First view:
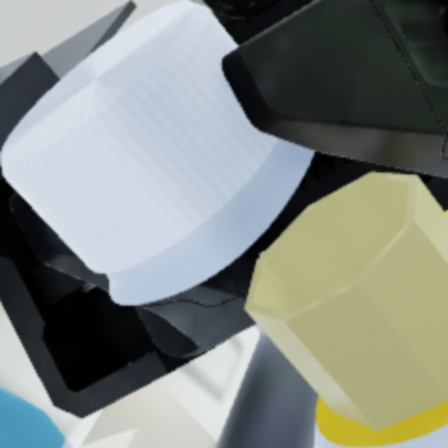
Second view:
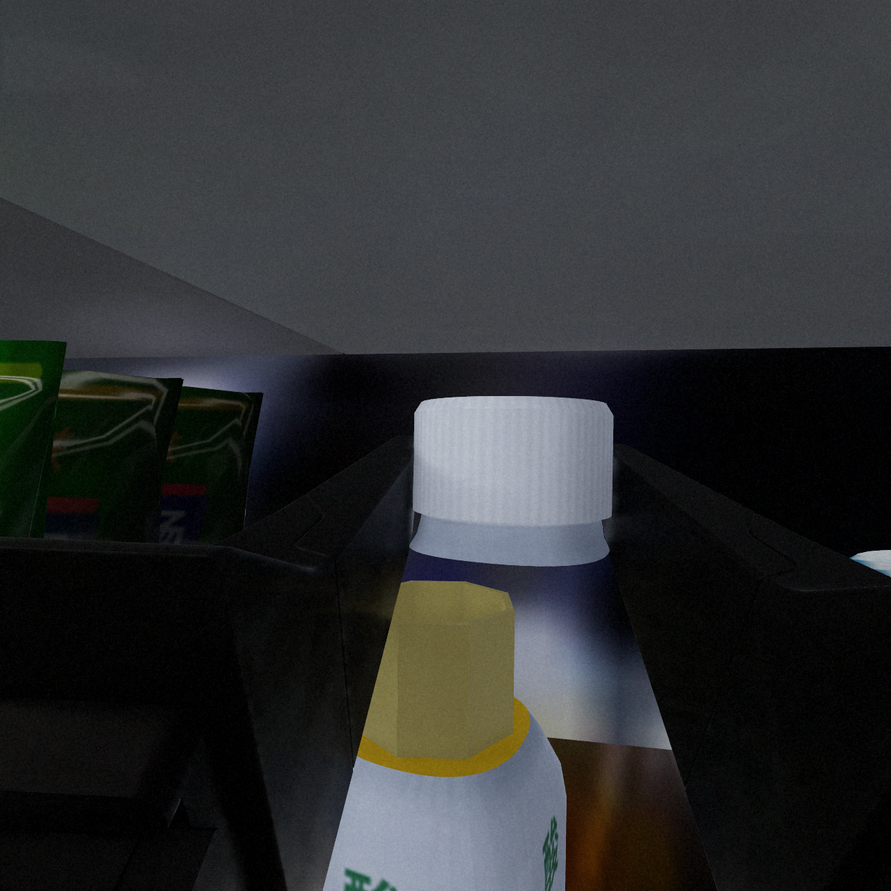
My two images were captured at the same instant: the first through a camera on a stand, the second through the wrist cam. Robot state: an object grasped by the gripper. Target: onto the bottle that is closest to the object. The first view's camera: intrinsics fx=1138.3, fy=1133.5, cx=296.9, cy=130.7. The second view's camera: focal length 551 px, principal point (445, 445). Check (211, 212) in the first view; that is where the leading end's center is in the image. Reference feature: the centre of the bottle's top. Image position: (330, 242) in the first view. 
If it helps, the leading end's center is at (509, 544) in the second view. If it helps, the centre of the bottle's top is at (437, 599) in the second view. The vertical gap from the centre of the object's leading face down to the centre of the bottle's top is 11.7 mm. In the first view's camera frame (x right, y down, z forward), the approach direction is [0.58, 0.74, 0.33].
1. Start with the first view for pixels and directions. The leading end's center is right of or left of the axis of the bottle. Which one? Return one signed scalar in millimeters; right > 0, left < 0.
-10.5

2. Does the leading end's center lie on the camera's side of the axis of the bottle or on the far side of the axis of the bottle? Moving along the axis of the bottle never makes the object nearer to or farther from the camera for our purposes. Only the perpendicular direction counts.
far side

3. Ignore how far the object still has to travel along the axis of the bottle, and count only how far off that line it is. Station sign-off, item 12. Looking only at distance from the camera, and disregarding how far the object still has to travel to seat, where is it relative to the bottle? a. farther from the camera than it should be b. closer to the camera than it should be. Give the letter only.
a

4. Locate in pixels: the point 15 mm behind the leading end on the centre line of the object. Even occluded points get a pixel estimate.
(147, 138)

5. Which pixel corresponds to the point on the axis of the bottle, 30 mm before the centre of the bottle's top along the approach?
(203, 85)

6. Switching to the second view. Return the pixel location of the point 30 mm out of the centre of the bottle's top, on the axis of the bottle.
(439, 446)

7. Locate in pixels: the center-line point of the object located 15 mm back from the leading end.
(510, 465)

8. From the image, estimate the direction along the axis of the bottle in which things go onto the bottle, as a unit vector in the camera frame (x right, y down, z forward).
[-0.01, 1.00, 0.01]

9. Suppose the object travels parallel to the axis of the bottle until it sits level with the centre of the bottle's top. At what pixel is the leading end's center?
(508, 606)

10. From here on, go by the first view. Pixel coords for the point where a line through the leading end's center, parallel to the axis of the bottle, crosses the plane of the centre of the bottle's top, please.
(258, 268)
